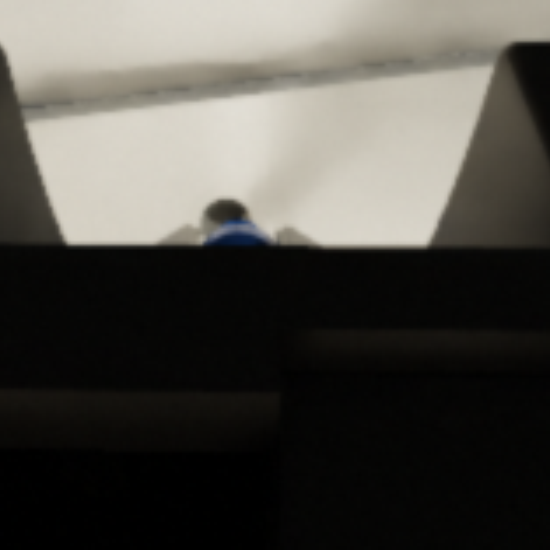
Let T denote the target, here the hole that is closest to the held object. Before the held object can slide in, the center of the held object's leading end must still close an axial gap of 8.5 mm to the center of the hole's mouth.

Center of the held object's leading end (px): (238, 242)
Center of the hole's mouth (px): (226, 223)
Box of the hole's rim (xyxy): [200, 199, 251, 247]
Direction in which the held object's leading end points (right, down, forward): [0.03, -0.05, 1.00]
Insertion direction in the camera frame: [0.00, -0.19, 0.98]
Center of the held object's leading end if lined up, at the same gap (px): (226, 238)
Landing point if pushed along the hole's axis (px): (237, 227)
